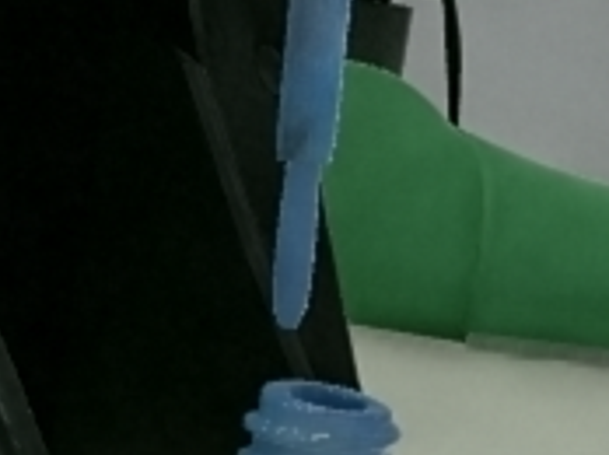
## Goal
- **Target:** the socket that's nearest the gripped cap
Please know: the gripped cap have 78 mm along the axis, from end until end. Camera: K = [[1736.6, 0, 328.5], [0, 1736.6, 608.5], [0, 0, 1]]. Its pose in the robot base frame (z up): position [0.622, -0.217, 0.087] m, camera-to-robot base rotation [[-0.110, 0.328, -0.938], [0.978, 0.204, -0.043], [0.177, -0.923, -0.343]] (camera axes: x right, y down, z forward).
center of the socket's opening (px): [328, 398]
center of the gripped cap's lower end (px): [287, 327]
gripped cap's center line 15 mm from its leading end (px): [305, 144]
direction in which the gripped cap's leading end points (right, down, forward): [-0.11, 0.96, 0.28]
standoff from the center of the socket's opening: 3.3 mm
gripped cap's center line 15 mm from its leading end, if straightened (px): [318, 147]
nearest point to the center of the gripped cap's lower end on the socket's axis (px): [335, 358]
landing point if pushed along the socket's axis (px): [280, 364]
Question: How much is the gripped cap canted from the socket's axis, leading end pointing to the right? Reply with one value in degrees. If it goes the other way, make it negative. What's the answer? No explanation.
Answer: 4
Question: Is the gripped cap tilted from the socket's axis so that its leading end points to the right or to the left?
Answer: right
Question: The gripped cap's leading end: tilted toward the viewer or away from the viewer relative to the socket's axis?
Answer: toward
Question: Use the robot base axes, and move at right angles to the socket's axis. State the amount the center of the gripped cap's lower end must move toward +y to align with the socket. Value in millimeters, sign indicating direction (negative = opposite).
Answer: 5.1
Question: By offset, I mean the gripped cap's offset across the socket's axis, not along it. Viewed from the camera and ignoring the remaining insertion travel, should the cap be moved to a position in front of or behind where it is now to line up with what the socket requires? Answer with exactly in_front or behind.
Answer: in_front
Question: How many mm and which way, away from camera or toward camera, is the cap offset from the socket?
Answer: 9.1 mm away from the camera.
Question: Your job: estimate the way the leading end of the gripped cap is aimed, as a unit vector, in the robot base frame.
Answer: [0.07, 0.08, -0.99]
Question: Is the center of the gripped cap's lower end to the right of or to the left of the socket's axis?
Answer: left
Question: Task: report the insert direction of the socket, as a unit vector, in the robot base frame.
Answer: [0.00, 0.00, -1.00]
